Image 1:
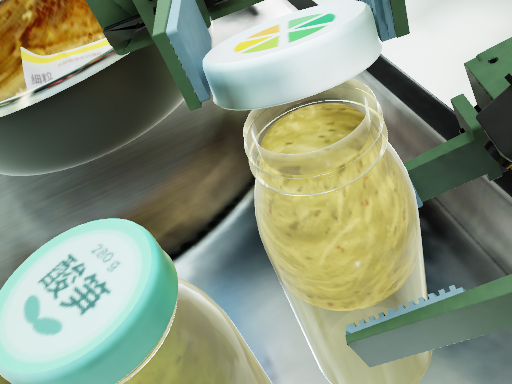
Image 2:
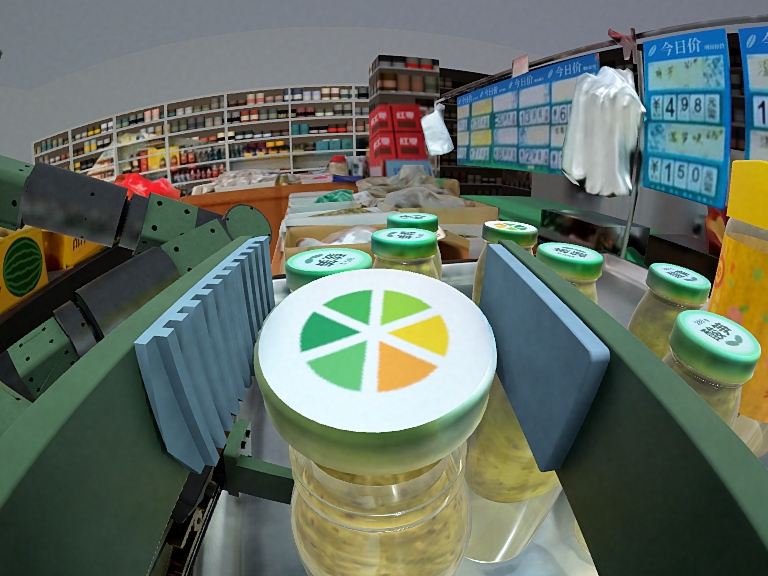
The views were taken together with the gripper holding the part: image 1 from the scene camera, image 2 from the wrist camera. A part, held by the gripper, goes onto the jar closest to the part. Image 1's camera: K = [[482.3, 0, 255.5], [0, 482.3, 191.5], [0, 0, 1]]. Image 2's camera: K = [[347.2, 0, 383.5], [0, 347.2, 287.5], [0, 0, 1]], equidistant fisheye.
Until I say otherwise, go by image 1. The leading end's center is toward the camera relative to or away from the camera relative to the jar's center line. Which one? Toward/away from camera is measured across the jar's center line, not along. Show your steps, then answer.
Image 1: leading end at (295, 72), jar at (306, 112)
Image 2: leading end at (375, 372), jar at (377, 424)
Let g be the gap along the axis, d the offset away from image 1's camera, and s the offset to the right in image 1
s ≈ 0.0 mm
In image 1 it looks 12.5 mm out along the axis: 0.83 g + 0.56 d = 12.5
In image 2 it looks 12.0 mm out along the axis: 0.72 g - 0.69 d + 0.01 s = 12.0
Solving: g = 15.7 mm, d = -1.0 mm
Answer: toward
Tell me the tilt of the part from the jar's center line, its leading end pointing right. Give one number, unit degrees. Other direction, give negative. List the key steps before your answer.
Leading end at (295, 72)
10 mm back along its center line: (285, 40)
If it were straight, that would be at (286, 42)
The difference has a component of 0.2 px left
At about 3.47 px/mm, that's 0.2 / 3.47 = 0.1 mm
Its top leans asin(0.1 / 10) = 1° that way, so its leading end points right
Answer: 1
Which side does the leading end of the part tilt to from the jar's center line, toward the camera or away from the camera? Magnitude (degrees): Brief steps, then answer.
If it were straight, the part would be seen about 61° from end-on
It's seen about 75° from end-on
Its top leans 75 - 61 = 14° away from the camera, so its leading end points toward the camera
Answer: toward, 14°
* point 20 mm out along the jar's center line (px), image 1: (291, 58)
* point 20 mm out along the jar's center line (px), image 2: (375, 358)
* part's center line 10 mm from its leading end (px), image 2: (374, 341)
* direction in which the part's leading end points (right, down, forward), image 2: [0.00, 0.82, 0.58]
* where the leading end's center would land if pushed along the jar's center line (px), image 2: (377, 421)
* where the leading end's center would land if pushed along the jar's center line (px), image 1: (306, 114)
